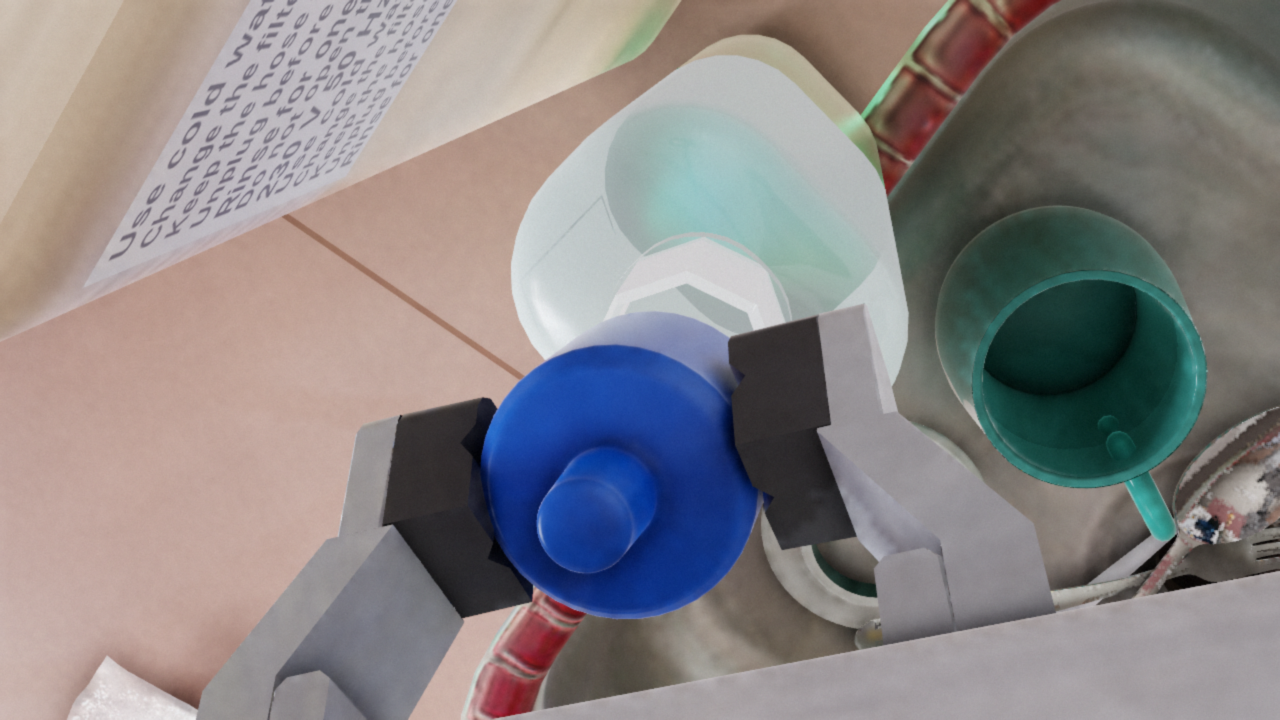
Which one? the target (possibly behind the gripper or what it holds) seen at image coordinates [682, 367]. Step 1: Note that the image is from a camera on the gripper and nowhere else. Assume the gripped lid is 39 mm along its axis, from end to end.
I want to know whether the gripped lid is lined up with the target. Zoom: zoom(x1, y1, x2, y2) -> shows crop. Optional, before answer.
zoom(380, 150, 920, 690)
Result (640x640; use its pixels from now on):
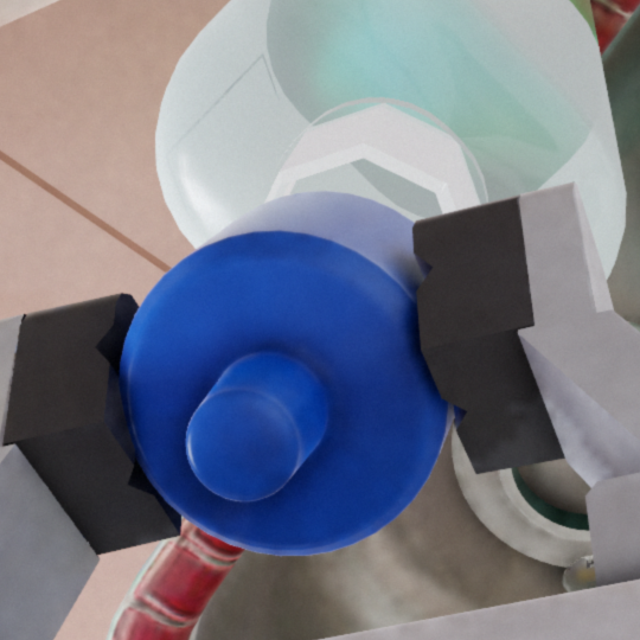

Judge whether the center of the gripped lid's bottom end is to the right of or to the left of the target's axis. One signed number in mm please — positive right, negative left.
-0.1

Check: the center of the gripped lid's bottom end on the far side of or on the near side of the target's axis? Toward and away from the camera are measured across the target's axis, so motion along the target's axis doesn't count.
far side

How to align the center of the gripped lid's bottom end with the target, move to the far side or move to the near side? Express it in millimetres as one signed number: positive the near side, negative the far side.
6.4

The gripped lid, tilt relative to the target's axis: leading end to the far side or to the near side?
far side

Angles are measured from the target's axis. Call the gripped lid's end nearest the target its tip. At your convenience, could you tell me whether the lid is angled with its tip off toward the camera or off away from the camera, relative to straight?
Away
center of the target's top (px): (358, 258)
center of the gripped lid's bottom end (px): (328, 334)
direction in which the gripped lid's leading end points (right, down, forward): [0.19, -0.19, 0.96]
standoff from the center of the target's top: 6.6 mm
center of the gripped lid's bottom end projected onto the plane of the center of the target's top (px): (336, 314)
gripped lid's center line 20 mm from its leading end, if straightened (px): (300, 405)
